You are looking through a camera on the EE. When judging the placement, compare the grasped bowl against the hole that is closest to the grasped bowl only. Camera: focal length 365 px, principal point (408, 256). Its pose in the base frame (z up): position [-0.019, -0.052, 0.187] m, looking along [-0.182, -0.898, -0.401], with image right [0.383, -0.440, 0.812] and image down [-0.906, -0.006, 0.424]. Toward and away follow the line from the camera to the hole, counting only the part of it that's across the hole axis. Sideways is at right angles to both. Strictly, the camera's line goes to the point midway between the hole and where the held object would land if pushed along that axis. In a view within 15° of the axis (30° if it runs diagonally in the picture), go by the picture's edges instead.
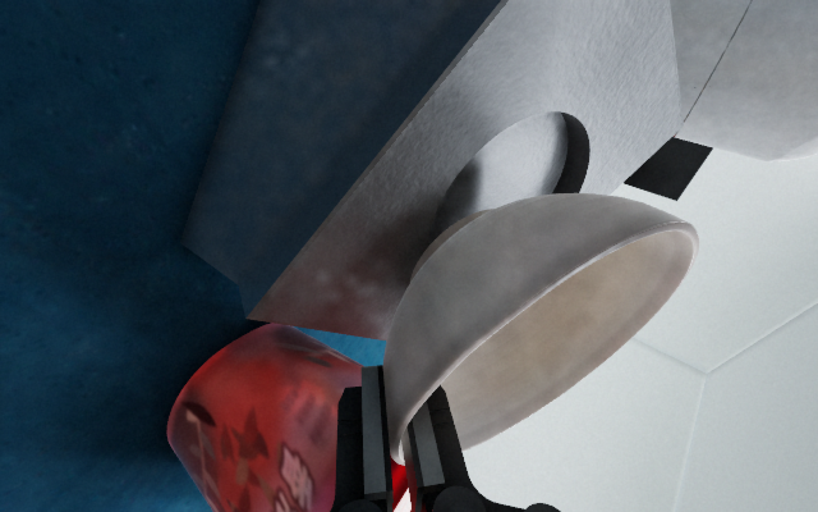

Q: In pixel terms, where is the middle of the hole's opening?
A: (512, 209)
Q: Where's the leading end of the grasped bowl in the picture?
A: (466, 262)
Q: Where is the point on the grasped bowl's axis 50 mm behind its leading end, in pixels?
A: (545, 359)
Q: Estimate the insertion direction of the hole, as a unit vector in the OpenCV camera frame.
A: [-0.44, -0.65, 0.61]
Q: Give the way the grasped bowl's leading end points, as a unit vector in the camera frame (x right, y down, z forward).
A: [-0.45, -0.66, 0.61]
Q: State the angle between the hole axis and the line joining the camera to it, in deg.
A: 57°
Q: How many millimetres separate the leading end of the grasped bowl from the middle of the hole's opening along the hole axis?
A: 3.5 mm
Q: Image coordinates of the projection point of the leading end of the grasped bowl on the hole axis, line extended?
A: (517, 214)
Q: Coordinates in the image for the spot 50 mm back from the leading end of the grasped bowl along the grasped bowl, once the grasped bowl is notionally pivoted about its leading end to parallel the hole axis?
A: (544, 359)
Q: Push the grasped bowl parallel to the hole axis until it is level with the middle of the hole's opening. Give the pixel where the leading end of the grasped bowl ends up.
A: (462, 257)
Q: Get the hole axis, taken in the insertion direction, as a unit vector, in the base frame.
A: [0.31, -0.35, -0.88]
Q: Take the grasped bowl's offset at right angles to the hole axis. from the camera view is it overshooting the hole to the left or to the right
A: to the left
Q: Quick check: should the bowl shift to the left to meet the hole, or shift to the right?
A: It should shift to the right.
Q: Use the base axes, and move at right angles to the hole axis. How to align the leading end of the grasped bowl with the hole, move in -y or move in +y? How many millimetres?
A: -y, 2.3 mm
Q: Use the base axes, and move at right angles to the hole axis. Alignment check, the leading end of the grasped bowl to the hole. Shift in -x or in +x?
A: +x
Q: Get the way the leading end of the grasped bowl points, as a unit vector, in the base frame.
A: [0.31, -0.34, -0.89]
